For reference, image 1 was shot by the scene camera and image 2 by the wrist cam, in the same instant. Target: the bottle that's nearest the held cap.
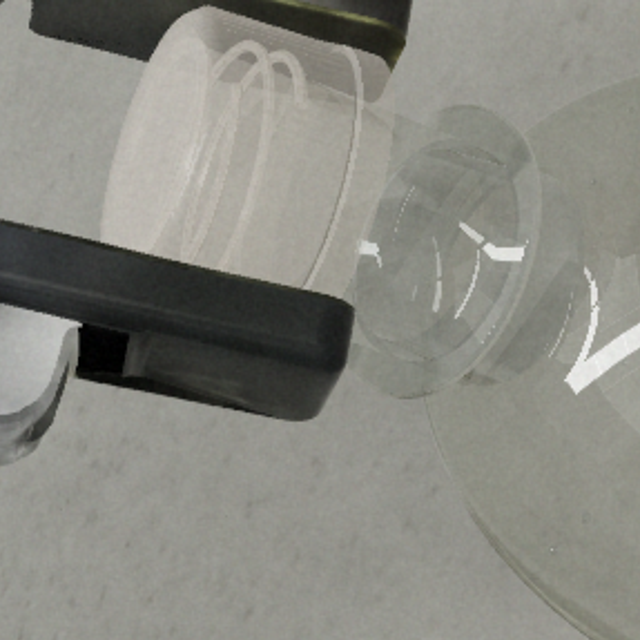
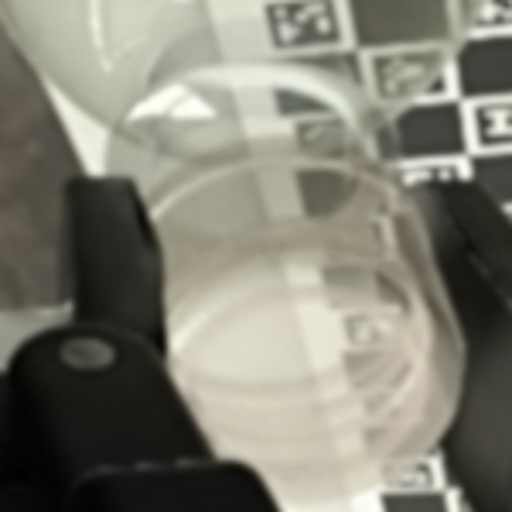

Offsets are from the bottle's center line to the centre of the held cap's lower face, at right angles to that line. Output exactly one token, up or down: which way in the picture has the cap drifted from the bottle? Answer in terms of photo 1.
up
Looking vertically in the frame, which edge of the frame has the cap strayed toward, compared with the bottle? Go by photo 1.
The top edge
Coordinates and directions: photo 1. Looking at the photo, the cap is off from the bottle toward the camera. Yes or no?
No
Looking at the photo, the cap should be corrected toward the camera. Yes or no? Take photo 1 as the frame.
Yes
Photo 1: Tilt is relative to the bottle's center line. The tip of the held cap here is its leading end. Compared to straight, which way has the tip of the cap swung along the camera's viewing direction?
Toward the camera
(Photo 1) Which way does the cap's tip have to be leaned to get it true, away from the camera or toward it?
Away
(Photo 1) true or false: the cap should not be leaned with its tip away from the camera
false
